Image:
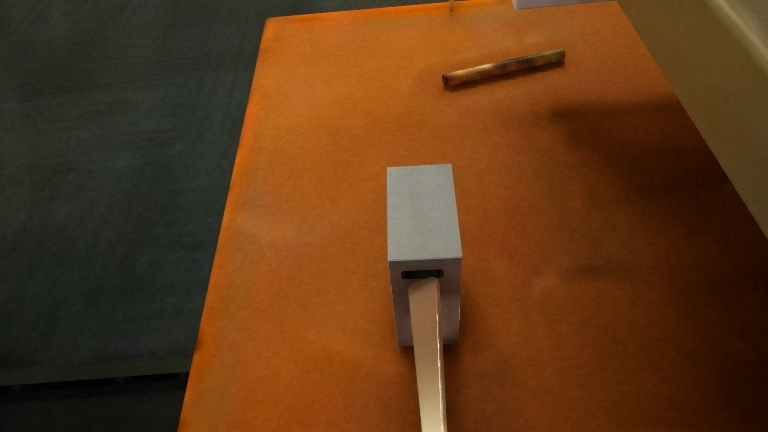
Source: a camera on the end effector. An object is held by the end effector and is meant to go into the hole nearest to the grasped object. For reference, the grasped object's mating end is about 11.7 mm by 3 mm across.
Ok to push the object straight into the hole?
No. Tilt the object's tail end 11.6° to the far side, pivoting on its leading end. Roll it 23.5° clockwise, as seen from its tail end. Then push it straight in.
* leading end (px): (423, 281)
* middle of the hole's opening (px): (422, 274)
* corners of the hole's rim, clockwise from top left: (404, 271), (440, 269), (440, 276), (404, 278)
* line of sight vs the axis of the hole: 54.8°
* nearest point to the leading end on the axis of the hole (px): (422, 281)
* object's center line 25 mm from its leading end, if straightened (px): (427, 343)
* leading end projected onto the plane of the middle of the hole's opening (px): (422, 274)
